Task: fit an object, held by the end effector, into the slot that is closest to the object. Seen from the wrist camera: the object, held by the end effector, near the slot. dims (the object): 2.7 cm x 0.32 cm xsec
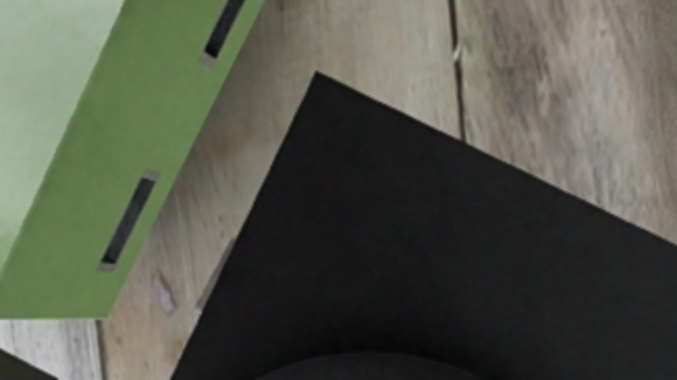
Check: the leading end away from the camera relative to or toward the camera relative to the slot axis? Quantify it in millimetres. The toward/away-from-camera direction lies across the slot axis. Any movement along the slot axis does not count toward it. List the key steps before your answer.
Leading end at [215, 271], slot at [128, 221]
Gap along the axis ≈ 33.1 mm
Pushed straight in, it lands at [143, 221]
Its miss has a component of 12.1 px away from the camera
Scale that way ≈ 1.97 px/mm
Offset = 12.1 / 1.97 = 6.1 mm
Answer: 6.1 mm away

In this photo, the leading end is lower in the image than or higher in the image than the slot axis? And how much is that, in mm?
3.0 mm higher
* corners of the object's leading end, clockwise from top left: [233, 232], [239, 234], [198, 309], [192, 308]
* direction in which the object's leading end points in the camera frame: [-0.77, -0.51, 0.38]
